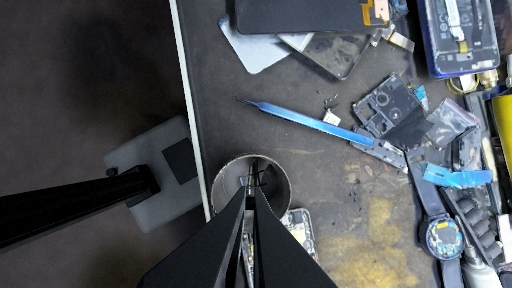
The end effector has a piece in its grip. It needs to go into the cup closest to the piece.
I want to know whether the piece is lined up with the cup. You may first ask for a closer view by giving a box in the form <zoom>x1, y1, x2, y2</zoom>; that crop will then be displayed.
<zoom>170, 140, 310, 280</zoom>
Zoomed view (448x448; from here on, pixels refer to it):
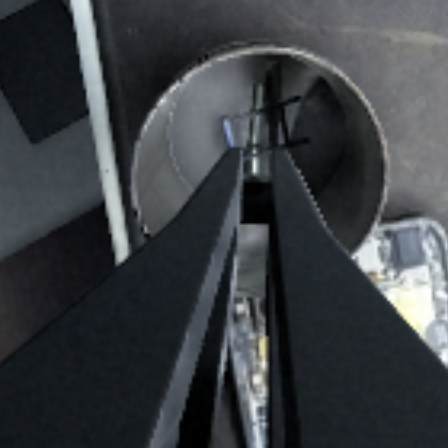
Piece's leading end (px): x=255, y=194
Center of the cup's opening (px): x=261, y=172
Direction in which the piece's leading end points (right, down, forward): [-0.05, 0.02, 1.00]
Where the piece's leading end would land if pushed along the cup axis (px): x=255, y=187
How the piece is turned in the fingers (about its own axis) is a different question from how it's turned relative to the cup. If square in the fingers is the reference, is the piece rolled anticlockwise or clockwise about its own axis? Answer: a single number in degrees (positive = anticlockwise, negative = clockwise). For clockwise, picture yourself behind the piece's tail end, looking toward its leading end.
-1
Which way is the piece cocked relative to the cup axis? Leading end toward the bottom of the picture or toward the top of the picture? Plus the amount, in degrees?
Unclear from this view: somewhere between 10° up and 24° down. A closer look or another angle would help.
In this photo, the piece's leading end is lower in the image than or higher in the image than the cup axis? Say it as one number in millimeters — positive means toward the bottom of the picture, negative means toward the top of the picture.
3
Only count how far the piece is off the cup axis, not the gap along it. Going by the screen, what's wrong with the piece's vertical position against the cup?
It's low
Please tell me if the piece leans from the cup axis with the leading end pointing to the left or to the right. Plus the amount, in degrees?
Can't tell exactly from this view: probably between 11° left and 24° right. A closer look or another angle would help.
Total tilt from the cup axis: 2°
